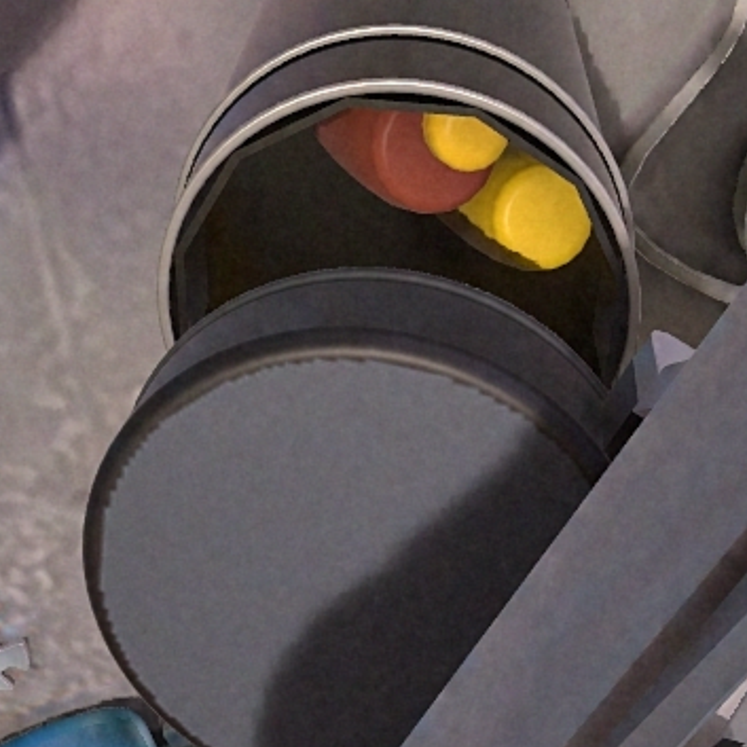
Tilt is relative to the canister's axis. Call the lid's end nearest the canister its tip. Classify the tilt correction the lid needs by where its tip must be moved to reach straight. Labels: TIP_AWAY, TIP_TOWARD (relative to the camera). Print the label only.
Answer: TIP_TOWARD
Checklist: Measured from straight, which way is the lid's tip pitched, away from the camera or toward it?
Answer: The tip is pitched 6° away from the camera.
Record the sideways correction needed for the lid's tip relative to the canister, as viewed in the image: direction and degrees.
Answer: Left, 5°
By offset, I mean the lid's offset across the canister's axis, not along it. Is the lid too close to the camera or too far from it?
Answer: Too far
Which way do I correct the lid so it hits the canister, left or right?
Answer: right
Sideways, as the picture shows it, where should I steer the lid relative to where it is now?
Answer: Further right
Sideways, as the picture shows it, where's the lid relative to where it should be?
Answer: Too far left
